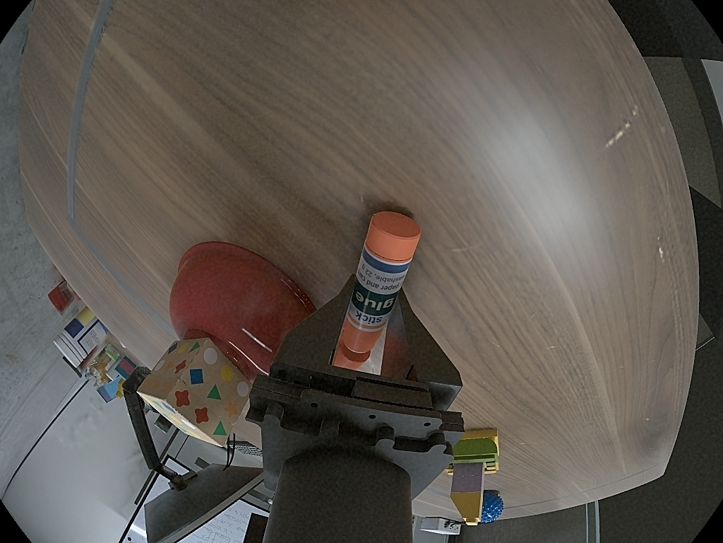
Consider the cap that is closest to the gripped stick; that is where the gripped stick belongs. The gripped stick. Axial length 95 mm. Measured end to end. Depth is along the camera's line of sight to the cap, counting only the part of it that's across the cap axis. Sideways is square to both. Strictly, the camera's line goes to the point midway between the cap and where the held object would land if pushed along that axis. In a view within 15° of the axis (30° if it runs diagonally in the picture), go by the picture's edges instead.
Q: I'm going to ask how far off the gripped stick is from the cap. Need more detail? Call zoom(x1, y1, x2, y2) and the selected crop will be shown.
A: zoom(300, 260, 440, 400)
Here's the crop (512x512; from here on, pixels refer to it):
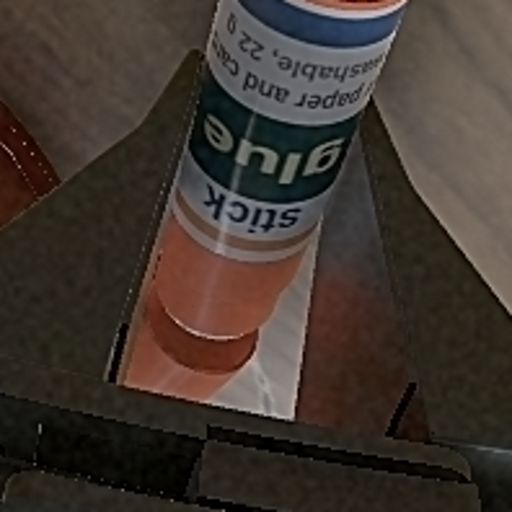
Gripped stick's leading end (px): [212, 297]
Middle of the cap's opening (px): [201, 316]
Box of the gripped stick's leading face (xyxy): [158, 254, 266, 342]
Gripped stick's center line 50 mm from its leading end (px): [276, 108]
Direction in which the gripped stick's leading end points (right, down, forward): [-0.21, 0.76, 0.62]
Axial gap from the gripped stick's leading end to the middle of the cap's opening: 9.2 mm
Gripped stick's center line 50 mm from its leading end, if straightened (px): [352, 142]
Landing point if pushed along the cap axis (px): [192, 319]
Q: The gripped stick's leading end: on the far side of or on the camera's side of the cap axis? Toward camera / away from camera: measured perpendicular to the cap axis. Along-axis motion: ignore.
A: Camera's side
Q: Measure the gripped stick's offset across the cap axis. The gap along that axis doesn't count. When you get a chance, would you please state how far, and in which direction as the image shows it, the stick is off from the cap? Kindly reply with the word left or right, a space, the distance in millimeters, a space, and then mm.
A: left 0.9 mm
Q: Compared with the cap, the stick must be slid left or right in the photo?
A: Right
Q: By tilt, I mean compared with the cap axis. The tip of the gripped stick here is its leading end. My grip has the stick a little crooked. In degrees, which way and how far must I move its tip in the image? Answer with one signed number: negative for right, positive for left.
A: 15°
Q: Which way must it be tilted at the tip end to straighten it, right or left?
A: left
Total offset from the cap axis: 2.3 mm
